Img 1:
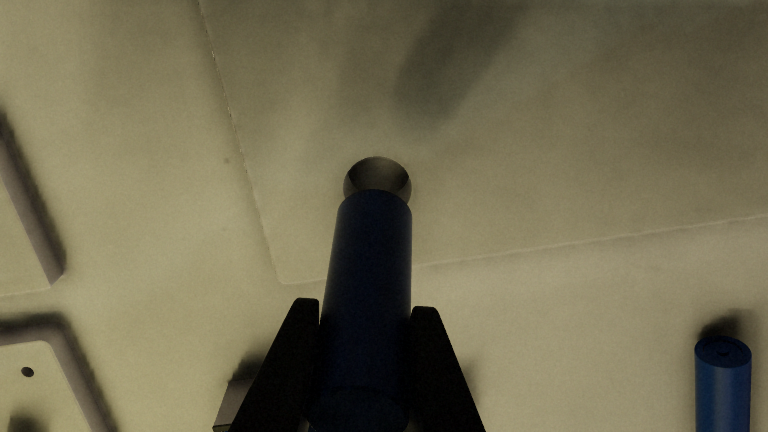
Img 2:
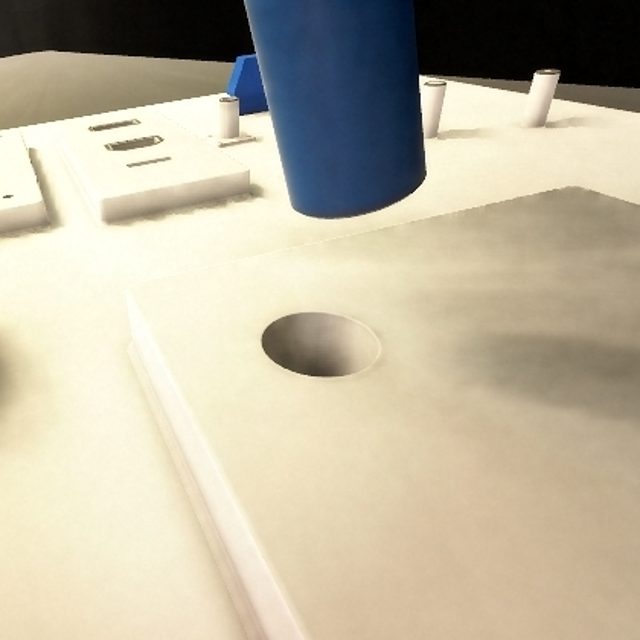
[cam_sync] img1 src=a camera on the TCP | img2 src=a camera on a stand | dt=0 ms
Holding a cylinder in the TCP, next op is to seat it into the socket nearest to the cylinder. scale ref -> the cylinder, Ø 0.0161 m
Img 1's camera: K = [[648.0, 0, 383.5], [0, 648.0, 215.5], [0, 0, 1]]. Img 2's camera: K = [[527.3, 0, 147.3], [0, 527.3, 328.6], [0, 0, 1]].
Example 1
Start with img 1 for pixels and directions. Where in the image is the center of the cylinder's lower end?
[374, 217]
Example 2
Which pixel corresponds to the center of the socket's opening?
[377, 188]
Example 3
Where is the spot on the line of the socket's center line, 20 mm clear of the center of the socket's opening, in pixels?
[374, 223]
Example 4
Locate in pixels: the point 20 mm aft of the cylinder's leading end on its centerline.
[368, 284]
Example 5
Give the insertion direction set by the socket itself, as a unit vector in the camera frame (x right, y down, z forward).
[0.02, -0.42, 0.91]
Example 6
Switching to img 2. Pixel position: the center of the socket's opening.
[318, 341]
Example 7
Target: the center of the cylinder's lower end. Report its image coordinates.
[355, 189]
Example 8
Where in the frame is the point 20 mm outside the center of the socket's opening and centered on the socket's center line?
[330, 216]
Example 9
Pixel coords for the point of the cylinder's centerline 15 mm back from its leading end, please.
[336, 66]
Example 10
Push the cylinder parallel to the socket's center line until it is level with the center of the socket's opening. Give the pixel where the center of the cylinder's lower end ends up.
[338, 338]
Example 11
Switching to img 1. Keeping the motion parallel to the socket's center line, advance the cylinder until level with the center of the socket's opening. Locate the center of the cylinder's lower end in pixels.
[377, 177]
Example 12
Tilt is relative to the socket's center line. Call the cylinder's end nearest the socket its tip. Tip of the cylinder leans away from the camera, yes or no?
No
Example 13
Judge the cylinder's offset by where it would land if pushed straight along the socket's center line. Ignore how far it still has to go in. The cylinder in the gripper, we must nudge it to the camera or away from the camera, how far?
Away from the camera, 3.0 mm.
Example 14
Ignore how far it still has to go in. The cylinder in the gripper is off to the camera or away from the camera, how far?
To the camera, 3.0 mm.
